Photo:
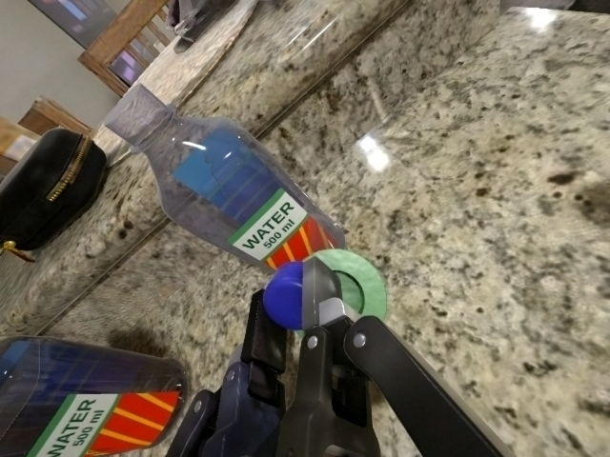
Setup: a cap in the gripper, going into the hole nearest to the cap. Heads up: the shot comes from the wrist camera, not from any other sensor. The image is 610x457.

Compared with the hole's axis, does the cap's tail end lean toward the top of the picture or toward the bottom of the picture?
Down
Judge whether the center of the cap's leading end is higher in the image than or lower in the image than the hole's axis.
Higher
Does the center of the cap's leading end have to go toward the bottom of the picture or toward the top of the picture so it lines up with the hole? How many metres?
0.0084 m down
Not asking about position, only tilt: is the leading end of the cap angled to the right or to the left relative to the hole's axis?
Right
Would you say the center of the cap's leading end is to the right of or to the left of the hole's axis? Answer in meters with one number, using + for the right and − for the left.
-0.0187
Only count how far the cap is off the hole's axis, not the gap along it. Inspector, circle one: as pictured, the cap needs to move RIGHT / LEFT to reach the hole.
Right
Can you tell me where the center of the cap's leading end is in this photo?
(300, 286)
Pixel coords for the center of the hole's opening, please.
(335, 299)
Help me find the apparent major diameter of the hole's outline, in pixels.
60
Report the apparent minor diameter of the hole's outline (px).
58
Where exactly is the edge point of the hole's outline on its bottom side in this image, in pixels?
(335, 329)
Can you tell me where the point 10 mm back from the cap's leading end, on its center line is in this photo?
(295, 297)
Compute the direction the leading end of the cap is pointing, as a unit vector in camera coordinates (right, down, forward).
[0.23, -0.36, 0.91]
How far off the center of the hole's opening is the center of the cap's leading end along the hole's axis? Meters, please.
Can't tell exactly when looking along the axis: about 0.0000 to 0.0150 m. A look from the side would help.
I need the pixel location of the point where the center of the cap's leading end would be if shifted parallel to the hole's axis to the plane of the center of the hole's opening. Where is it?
(302, 284)
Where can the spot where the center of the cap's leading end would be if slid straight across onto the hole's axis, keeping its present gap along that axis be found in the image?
(335, 302)
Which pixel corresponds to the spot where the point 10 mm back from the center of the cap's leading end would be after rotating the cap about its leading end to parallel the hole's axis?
(298, 288)
